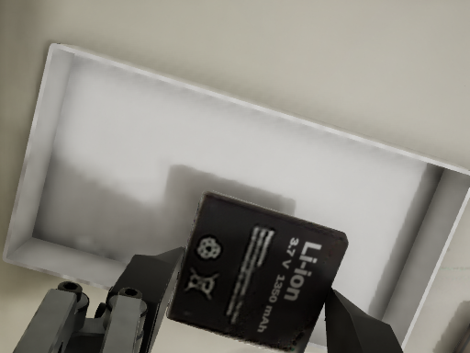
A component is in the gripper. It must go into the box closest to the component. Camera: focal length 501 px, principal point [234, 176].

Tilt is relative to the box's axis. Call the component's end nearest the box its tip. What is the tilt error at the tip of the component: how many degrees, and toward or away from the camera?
5° toward the camera
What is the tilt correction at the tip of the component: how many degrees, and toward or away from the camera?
5° away from the camera
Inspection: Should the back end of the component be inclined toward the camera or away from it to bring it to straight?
The back end should be inclined 5° toward the camera.
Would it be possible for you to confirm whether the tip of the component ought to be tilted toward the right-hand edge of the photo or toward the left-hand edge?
It ought to be tilted toward the left-hand edge.
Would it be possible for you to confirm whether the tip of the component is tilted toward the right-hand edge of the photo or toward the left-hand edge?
It is tilted toward the right-hand edge.
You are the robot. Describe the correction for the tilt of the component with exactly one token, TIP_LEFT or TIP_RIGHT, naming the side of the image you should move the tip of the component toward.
TIP_LEFT
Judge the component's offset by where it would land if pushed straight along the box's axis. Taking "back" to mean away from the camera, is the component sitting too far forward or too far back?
too far back
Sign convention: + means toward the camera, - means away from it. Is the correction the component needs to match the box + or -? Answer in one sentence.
The correction is +.
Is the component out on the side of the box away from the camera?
Yes
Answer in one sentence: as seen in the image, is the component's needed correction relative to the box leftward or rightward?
Its needed correction is leftward.
